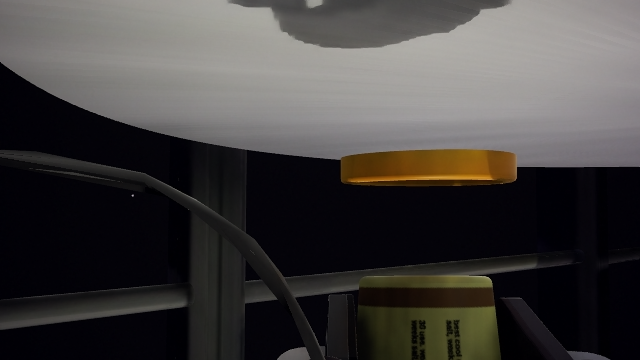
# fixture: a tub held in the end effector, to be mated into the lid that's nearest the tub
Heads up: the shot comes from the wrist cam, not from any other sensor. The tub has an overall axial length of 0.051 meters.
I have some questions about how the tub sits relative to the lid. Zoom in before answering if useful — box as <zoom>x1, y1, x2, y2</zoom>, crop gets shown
<zoom>260, 60, 560, 360</zoom>
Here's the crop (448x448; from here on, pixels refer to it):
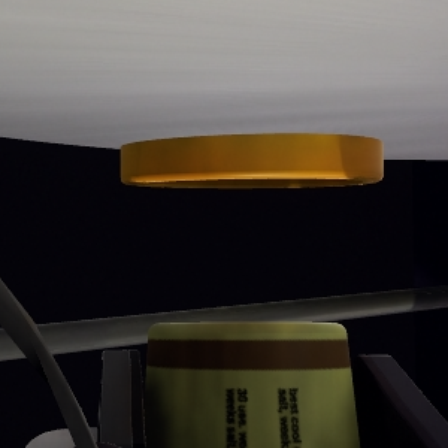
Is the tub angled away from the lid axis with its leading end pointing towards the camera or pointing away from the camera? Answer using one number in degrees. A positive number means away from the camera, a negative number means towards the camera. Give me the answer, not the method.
7
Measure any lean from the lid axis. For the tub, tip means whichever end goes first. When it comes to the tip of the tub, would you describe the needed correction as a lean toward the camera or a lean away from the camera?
Toward
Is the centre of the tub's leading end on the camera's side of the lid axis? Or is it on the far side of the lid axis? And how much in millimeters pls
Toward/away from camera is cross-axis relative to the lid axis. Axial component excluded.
Unclear from this view: probably between 22.0 mm to the camera's side and 6.0 mm to the far side. I'd look again from closer, or from another side.
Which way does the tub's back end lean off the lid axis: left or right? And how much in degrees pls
Right, 2°
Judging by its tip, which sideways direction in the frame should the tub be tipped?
Right
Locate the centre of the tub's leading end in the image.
(245, 322)
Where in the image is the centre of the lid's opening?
(248, 183)
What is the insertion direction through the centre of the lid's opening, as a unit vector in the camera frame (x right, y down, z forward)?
[0.00, -1.00, 0.05]
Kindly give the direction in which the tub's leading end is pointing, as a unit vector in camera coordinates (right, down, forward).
[0.00, -0.98, 0.18]
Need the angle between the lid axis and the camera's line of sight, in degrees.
87°
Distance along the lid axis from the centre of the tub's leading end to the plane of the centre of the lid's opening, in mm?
27.2 mm
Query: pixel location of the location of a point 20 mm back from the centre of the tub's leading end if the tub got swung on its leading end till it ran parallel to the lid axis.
(245, 427)
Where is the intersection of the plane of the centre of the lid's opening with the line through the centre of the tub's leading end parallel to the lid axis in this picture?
(244, 182)
